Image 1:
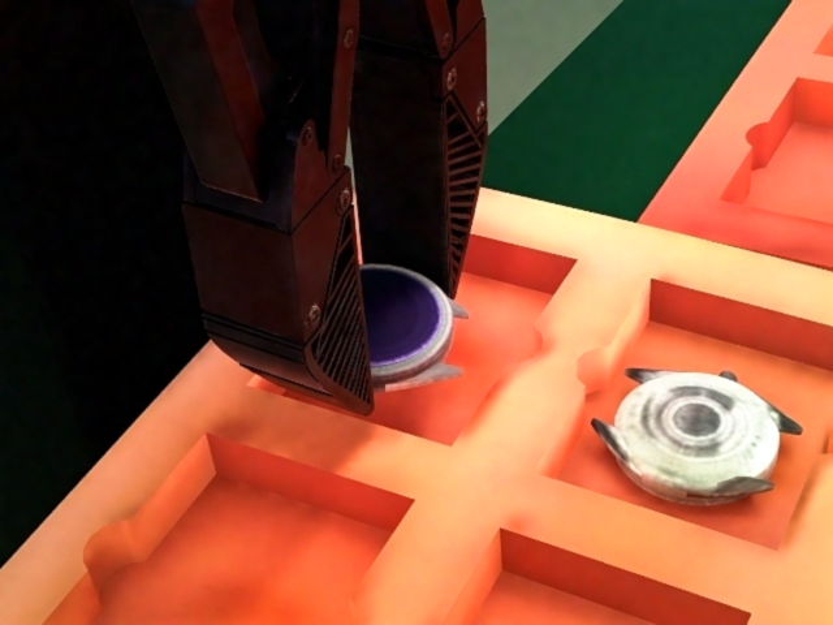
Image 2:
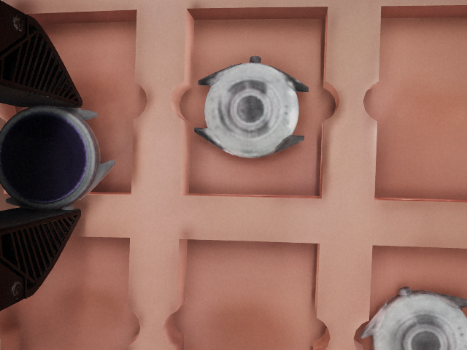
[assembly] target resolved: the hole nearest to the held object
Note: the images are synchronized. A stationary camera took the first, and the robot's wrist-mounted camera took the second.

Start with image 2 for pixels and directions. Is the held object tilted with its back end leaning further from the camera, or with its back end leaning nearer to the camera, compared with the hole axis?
nearer
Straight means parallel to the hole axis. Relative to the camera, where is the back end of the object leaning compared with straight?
Toward the camera
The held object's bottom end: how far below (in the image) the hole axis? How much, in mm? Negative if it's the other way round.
23.9
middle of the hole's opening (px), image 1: [419, 320]
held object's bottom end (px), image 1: [372, 343]
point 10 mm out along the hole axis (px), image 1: [417, 292]
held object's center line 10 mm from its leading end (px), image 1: [371, 314]
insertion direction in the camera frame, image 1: [0.07, 0.75, 0.66]
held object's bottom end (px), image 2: [54, 158]
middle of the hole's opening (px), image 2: [69, 103]
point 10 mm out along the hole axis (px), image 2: [58, 100]
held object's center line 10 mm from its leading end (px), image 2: [43, 157]
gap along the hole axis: 11.9 mm
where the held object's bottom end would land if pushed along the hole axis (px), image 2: [67, 158]
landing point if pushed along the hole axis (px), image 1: [376, 376]
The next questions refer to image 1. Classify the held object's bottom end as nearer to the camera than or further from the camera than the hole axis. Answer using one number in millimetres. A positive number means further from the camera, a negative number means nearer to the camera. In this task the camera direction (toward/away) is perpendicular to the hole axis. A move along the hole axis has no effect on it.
-20.1
